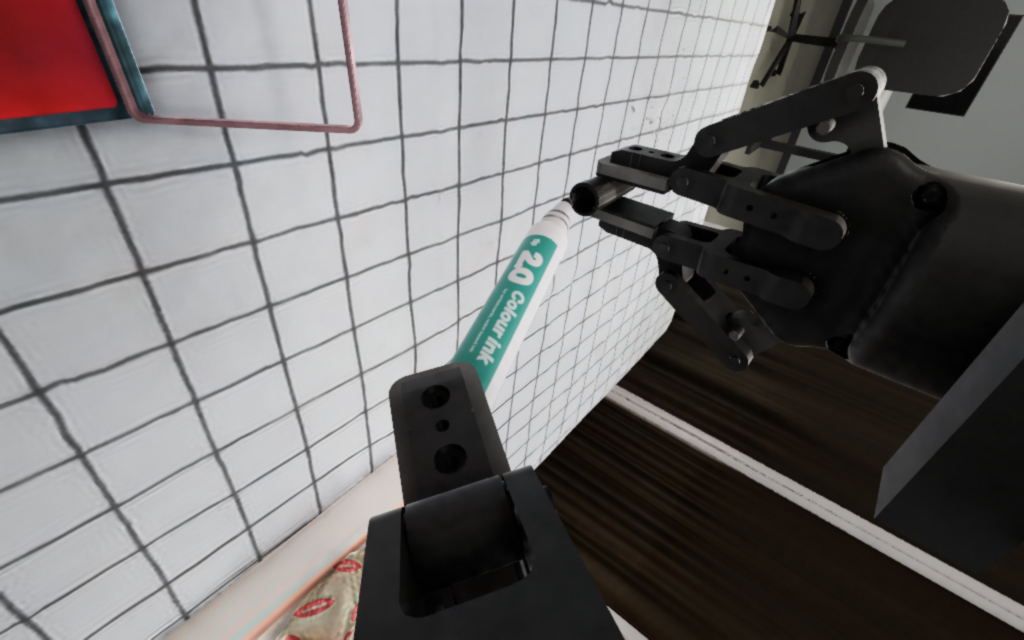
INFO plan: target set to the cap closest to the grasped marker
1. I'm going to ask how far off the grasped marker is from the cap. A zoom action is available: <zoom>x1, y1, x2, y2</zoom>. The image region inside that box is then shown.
<zoom>510, 100, 670, 260</zoom>
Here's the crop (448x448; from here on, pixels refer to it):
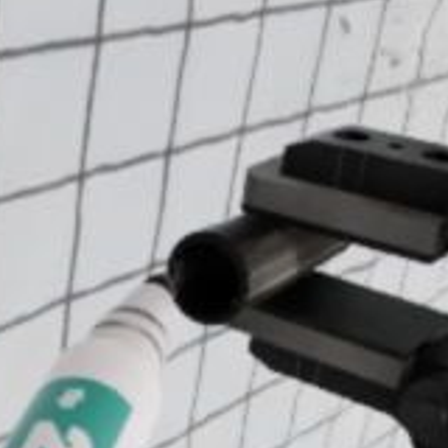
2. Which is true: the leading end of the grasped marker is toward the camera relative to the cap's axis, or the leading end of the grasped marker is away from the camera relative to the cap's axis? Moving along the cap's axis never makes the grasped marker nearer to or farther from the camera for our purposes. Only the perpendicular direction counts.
toward
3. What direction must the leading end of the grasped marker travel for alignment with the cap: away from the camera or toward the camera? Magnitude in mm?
away, 7.2 mm
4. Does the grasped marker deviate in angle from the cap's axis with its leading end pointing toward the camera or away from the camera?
away
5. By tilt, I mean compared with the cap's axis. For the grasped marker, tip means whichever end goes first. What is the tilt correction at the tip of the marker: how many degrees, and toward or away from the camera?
9° toward the camera
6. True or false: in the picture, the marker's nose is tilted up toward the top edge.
True
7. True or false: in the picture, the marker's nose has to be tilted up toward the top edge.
False
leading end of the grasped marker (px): [165, 276]
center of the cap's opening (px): [204, 280]
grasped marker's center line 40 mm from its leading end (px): [86, 425]
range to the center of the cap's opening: 22.6 cm
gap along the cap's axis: 19.4 mm
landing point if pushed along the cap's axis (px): [230, 245]
